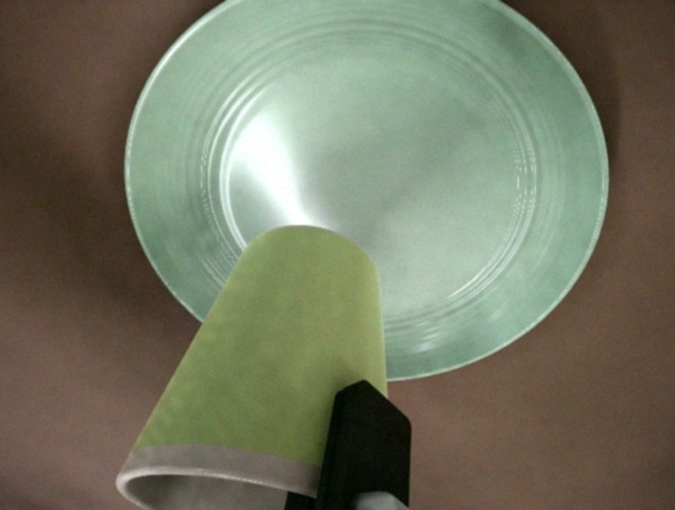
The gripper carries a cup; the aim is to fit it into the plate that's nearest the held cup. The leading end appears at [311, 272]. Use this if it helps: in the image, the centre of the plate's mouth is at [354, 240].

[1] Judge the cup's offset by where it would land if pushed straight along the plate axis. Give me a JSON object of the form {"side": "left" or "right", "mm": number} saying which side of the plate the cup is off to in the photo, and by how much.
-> {"side": "left", "mm": 16.0}
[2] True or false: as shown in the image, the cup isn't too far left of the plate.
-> False
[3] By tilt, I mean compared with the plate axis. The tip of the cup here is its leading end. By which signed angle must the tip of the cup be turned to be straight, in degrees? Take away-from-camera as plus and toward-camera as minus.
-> +10°
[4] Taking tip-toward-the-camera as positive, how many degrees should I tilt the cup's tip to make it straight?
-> -10 degrees
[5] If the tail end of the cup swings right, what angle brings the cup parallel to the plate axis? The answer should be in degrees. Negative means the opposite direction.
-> 1
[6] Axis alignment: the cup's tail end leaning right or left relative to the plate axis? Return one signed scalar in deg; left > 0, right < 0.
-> 1
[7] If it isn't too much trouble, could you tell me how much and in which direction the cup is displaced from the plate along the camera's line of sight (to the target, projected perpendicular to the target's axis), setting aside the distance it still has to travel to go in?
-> 7.4 mm away from the camera
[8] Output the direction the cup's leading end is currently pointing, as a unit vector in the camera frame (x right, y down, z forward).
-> [0.13, -0.73, 0.67]
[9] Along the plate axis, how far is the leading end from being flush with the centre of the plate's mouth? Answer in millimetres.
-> 16.8 mm
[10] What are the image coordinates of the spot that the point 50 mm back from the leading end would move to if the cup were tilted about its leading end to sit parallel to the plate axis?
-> [289, 370]
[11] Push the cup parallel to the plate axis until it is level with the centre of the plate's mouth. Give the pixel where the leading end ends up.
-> [316, 248]
